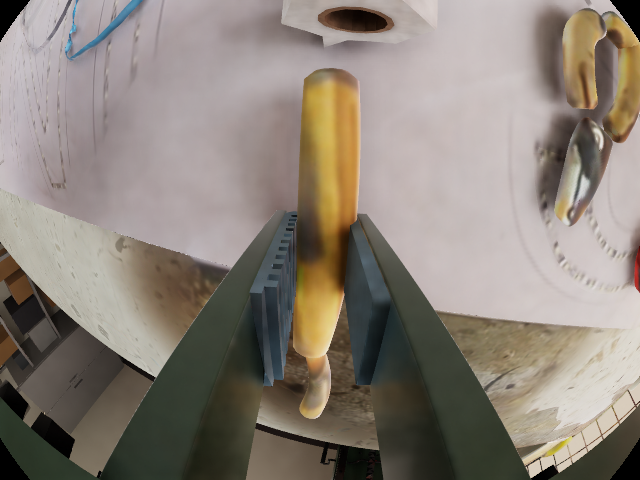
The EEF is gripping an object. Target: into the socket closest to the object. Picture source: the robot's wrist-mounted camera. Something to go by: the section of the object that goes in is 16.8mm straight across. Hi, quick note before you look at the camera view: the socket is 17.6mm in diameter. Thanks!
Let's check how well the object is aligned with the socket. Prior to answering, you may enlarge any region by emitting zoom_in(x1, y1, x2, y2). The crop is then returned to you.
zoom_in(140, 0, 500, 360)
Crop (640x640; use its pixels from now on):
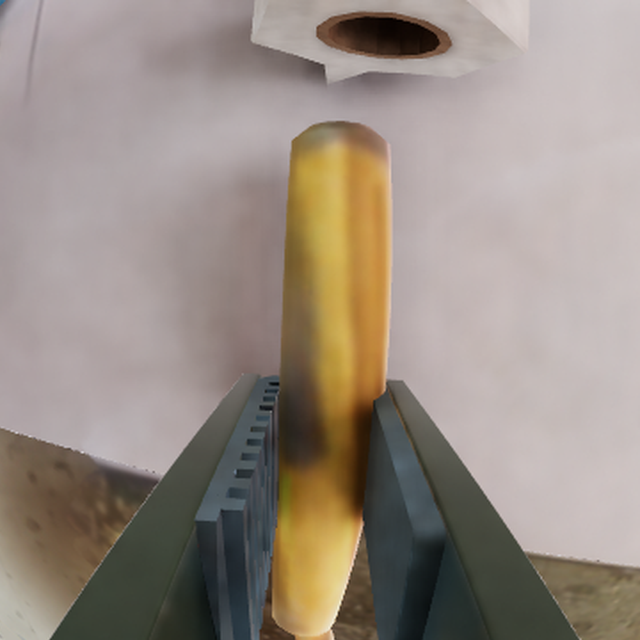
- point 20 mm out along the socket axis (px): x=375, y=152
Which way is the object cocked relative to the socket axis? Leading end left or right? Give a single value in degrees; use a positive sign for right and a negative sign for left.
0
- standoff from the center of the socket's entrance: 16.1 mm
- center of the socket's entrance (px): x=383, y=38
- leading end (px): x=343, y=129
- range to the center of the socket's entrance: 8.1 cm
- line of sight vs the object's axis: 73°
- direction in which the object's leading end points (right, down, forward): [0.07, -0.94, -0.34]
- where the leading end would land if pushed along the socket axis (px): x=349, y=42
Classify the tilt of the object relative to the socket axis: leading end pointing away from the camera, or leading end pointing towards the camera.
away
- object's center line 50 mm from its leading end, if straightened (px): x=321, y=409
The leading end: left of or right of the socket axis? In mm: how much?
left, 5.3 mm
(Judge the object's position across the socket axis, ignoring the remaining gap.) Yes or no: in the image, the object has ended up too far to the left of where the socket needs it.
Yes
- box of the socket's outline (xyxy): [328, 16, 439, 55]
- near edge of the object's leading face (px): x=342, y=117
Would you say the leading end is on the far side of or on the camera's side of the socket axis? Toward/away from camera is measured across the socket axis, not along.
far side
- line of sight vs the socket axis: 68°
